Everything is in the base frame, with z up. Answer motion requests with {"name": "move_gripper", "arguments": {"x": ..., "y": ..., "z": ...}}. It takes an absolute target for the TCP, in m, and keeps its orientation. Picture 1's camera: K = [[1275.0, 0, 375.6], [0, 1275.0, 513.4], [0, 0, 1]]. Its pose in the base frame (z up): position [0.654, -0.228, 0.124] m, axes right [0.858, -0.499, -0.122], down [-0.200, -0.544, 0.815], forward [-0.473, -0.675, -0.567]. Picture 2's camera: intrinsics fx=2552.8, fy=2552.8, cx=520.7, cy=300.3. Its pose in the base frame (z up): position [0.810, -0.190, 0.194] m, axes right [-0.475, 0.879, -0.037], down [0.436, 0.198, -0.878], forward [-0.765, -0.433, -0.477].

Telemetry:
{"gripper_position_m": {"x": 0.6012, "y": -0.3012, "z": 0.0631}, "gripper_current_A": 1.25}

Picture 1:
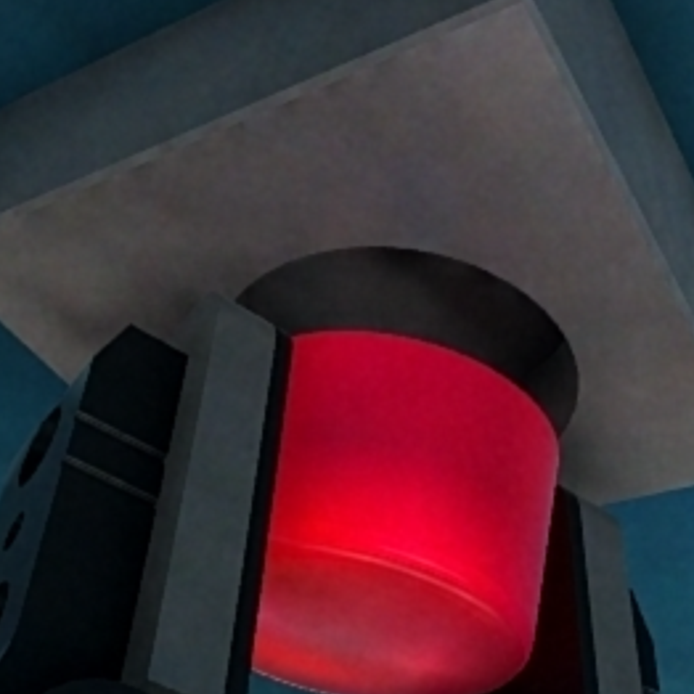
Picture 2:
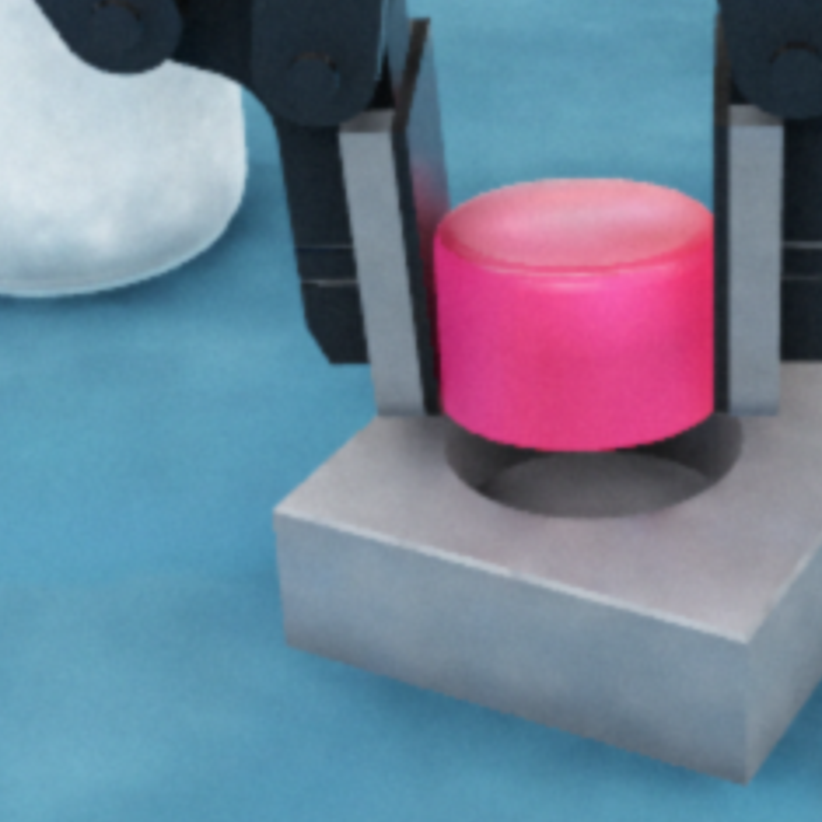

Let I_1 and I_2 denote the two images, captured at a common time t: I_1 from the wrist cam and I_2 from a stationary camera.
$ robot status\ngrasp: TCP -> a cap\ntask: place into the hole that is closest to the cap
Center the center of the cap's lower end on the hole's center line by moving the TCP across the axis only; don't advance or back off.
{"name": "move_gripper", "arguments": {"x": 0.6025, "y": -0.2992, "z": 0.0631}}
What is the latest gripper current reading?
1.25 A
